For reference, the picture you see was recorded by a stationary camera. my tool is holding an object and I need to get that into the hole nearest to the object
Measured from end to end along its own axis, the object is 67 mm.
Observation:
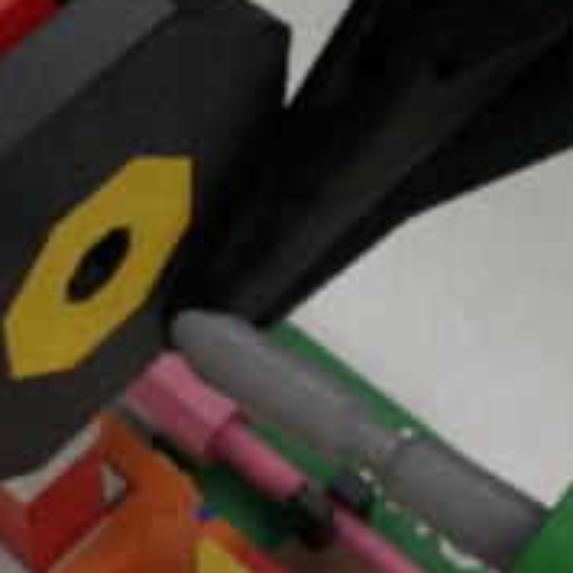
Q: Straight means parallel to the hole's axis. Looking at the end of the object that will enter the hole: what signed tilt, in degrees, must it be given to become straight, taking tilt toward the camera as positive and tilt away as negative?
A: 4°

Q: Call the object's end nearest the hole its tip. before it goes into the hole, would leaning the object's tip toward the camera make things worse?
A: no

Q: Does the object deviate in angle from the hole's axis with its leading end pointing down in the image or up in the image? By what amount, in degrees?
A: Down, 5°

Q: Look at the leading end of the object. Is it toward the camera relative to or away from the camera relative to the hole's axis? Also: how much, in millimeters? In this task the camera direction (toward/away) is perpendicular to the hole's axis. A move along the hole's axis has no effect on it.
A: Toward, 1 mm

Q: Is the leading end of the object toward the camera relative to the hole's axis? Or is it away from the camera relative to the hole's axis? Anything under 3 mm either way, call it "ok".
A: ok
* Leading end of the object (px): (178, 324)
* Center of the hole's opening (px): (100, 267)
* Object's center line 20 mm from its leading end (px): (386, 454)
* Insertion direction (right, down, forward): [-0.70, -0.54, 0.46]
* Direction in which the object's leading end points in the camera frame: [-0.73, -0.45, 0.51]
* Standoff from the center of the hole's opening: 9 mm
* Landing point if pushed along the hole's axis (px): (100, 263)
